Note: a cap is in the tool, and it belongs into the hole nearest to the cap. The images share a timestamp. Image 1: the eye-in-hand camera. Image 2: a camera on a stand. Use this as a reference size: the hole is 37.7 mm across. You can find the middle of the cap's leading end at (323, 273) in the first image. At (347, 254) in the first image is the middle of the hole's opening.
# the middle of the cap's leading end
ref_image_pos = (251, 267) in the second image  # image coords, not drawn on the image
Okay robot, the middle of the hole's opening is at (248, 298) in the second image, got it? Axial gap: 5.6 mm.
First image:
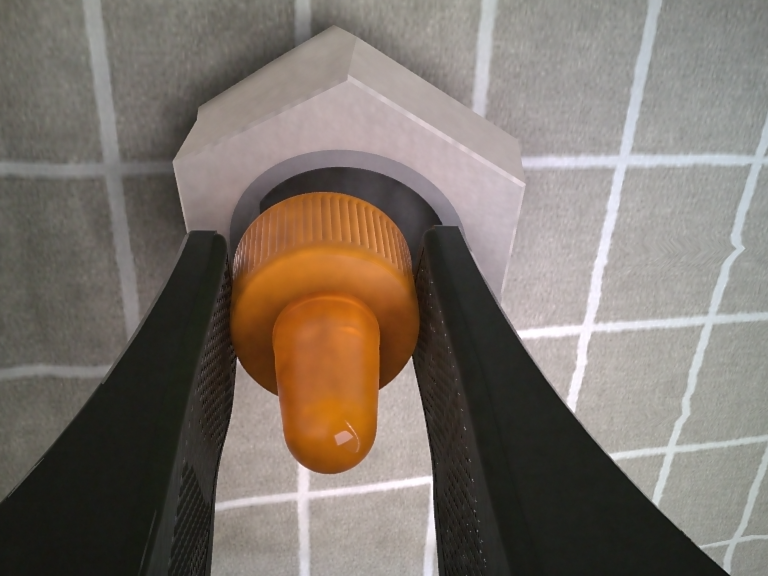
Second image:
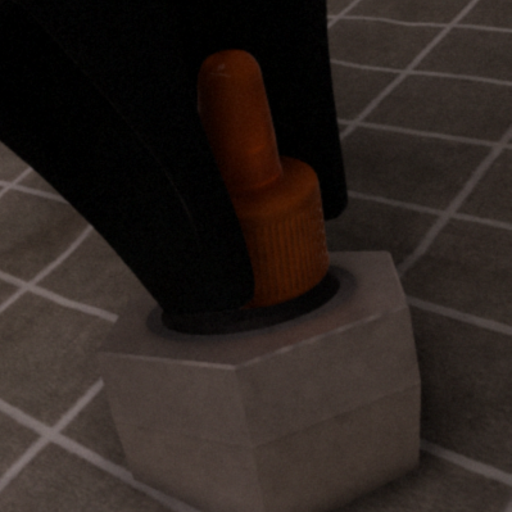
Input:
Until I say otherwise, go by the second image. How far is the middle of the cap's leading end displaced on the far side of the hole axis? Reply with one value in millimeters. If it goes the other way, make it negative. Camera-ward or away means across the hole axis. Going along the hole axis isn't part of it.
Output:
3.1

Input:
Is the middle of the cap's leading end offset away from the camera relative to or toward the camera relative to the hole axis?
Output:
away

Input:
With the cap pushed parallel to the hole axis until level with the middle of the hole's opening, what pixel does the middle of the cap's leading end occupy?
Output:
(257, 292)

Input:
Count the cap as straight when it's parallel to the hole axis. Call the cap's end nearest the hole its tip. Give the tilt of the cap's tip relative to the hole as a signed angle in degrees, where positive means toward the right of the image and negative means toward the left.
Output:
-4°

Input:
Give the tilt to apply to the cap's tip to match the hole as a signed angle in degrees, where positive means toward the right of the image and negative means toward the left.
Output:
+4°

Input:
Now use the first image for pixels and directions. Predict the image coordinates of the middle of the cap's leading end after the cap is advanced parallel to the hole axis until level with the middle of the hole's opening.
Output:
(327, 254)

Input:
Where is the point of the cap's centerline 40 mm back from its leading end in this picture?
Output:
(332, 421)

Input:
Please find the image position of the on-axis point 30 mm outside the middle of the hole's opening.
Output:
(327, 377)

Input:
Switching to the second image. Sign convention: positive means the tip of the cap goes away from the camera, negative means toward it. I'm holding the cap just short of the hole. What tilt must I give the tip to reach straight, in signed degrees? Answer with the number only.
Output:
-15

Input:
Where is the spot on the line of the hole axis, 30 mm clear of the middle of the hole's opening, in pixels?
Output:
(217, 160)

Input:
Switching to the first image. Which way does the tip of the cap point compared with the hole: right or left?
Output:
Left

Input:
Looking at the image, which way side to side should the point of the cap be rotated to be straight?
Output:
Right

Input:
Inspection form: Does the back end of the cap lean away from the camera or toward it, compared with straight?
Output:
The back end leans 14° toward the camera.

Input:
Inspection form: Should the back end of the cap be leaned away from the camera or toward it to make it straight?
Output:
The back end should be leaned 14° away from the camera.
